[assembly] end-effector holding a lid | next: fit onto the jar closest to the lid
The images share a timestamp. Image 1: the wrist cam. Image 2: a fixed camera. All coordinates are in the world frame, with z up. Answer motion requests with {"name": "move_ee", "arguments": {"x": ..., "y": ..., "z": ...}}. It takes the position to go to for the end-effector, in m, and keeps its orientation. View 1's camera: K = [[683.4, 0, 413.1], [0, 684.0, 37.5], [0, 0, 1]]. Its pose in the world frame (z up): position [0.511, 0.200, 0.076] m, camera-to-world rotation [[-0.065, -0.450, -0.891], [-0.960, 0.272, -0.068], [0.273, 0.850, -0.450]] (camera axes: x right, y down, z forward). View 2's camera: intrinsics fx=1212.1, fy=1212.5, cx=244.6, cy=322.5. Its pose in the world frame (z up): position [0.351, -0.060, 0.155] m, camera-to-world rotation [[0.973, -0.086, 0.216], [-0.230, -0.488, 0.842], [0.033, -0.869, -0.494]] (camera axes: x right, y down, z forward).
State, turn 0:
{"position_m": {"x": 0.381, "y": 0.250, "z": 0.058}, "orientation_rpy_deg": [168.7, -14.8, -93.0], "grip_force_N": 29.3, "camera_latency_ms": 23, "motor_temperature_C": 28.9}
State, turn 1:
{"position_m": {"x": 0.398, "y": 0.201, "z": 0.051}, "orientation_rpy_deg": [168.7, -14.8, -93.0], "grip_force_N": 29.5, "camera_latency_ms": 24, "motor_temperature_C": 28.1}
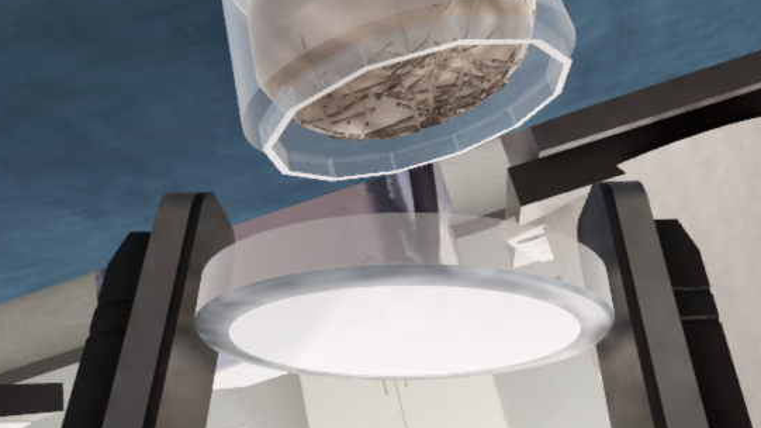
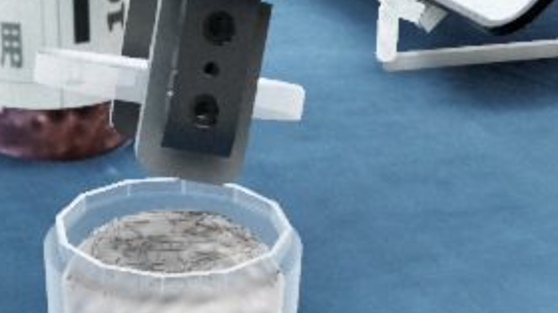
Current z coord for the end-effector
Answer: 0.051
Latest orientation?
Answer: [168.7, -14.8, -93.0]
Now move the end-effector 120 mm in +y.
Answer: {"name": "move_ee", "arguments": {"x": 0.398, "y": 0.321, "z": 0.051}}
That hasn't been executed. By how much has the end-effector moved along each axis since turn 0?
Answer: {"x": 0.017, "y": -0.049, "z": -0.007}
